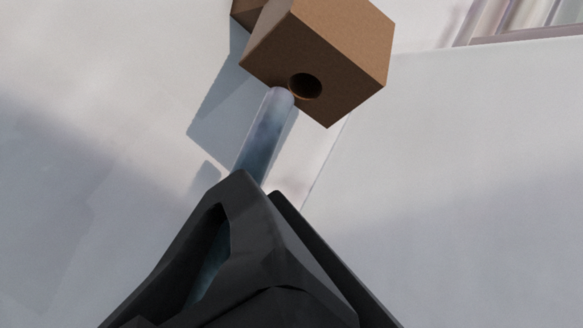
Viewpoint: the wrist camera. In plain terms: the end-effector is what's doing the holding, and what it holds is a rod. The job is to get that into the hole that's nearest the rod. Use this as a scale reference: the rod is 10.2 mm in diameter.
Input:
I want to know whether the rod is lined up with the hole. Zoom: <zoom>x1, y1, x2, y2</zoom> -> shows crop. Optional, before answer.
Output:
<zoom>220, 60, 350, 190</zoom>
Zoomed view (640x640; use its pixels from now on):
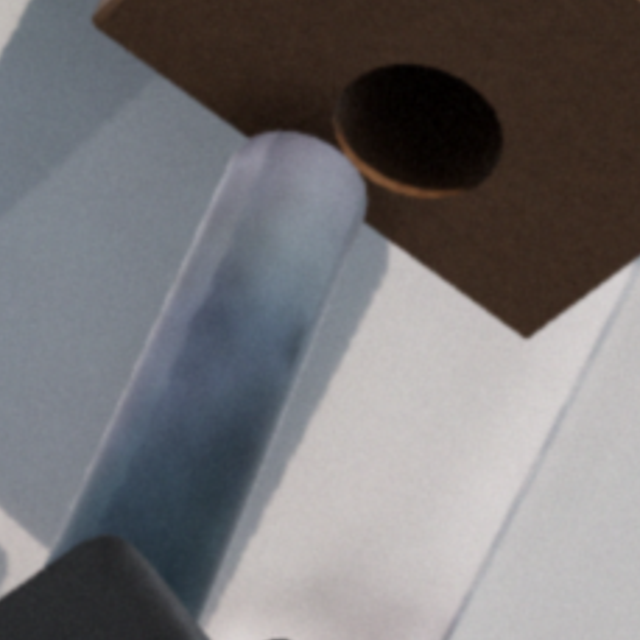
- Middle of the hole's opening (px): (418, 132)
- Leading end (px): (301, 179)
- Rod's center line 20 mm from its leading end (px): (214, 380)
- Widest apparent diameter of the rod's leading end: 145 px
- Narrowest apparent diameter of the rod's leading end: 101 px
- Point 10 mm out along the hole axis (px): (389, 228)
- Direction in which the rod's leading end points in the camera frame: [0.28, -0.74, 0.61]
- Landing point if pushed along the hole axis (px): (309, 157)
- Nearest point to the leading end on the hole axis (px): (411, 154)
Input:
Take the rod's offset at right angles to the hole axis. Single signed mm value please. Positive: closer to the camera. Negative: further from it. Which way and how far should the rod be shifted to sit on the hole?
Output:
5.4
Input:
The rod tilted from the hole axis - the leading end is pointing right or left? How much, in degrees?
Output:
3.5° right
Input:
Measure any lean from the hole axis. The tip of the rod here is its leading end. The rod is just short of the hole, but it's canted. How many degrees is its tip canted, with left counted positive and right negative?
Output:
-3.5°
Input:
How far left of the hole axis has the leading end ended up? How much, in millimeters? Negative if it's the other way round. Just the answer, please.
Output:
6.8
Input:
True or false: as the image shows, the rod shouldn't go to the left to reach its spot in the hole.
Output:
True
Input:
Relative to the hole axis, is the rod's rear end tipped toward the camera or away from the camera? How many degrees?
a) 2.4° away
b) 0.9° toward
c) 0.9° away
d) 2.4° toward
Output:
a
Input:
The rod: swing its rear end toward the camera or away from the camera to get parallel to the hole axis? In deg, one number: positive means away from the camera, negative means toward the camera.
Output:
-2.4
